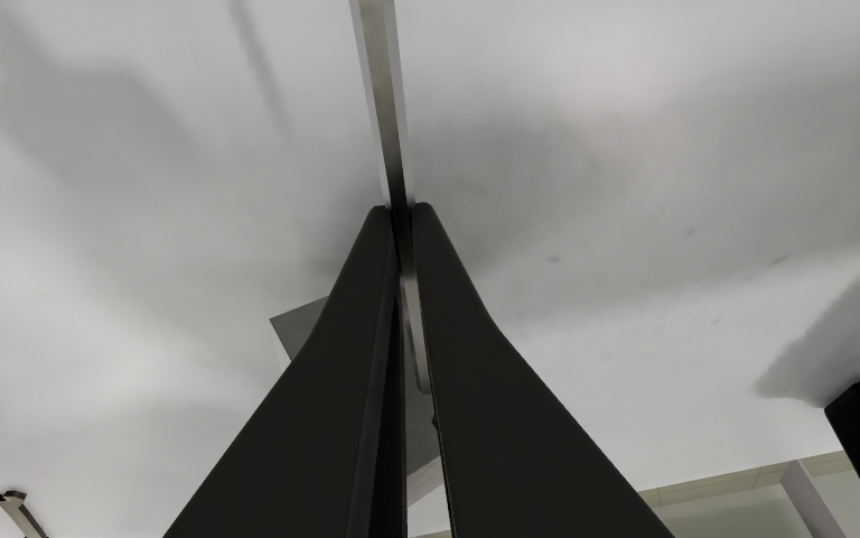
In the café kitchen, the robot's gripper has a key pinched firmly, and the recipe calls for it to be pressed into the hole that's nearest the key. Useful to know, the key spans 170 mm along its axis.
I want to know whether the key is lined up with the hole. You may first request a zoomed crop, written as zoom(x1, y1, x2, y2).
zoom(340, 300, 490, 450)
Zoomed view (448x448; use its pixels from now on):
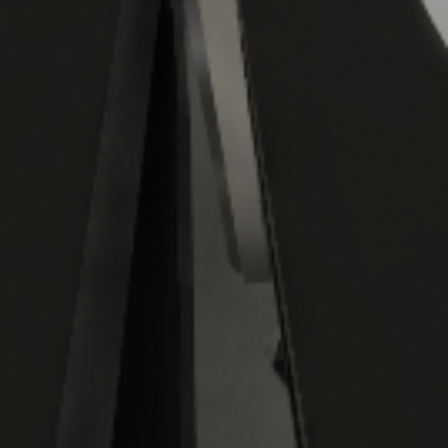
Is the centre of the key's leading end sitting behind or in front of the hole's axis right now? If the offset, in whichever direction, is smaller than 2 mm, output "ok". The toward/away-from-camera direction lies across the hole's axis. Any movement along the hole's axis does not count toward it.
ok
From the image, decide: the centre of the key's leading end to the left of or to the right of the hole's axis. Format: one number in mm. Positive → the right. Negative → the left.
-8
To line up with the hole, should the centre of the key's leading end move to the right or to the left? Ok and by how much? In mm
8 mm right
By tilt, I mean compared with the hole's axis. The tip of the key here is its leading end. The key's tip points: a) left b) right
b
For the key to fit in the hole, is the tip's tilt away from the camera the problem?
Yes
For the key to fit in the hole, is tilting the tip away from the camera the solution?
No
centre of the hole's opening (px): (314, 349)
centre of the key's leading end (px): (255, 261)
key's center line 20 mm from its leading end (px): (242, 168)
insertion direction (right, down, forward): [-0.11, 0.70, 0.71]
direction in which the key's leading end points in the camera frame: [0.05, 0.61, 0.79]
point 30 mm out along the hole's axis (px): (357, 192)
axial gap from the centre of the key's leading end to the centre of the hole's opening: 13 mm
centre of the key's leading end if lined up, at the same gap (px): (331, 286)
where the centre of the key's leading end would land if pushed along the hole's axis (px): (243, 325)
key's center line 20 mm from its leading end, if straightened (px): (277, 145)
